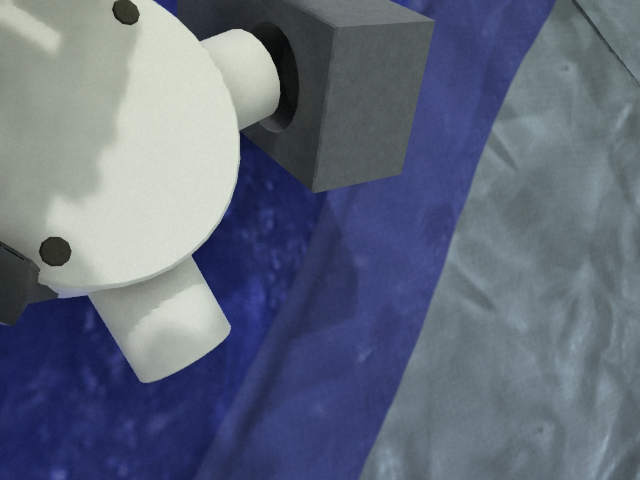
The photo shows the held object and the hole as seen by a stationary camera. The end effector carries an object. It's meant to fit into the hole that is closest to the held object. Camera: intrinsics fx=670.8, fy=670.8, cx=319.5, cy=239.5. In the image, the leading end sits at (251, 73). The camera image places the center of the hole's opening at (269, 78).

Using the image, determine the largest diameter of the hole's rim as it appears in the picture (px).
111
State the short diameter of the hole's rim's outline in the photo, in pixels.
55
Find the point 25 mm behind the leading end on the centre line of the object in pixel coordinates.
(175, 106)
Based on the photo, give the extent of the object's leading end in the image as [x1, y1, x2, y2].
[222, 28, 281, 115]
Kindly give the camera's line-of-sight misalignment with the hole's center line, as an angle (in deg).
59
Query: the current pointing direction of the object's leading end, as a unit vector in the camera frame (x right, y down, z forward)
[0.71, -0.47, 0.53]
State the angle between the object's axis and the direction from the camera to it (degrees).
57
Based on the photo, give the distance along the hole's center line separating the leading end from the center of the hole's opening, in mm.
4.9
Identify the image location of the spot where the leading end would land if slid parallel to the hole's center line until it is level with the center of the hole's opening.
(266, 72)
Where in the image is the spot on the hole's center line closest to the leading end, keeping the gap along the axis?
(253, 79)
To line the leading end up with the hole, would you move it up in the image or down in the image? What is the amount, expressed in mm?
1.8 mm down
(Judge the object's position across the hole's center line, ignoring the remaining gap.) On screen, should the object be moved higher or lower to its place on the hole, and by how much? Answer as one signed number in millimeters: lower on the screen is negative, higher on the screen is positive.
-1.8 mm
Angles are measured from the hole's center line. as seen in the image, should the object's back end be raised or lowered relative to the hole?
it should be raised.
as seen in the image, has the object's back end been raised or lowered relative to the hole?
it's been lowered.
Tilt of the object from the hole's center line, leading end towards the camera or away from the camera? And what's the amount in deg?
5° away
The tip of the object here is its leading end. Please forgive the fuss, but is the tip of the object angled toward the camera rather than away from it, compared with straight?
No
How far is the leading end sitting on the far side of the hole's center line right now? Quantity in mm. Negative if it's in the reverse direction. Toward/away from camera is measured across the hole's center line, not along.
+1.0
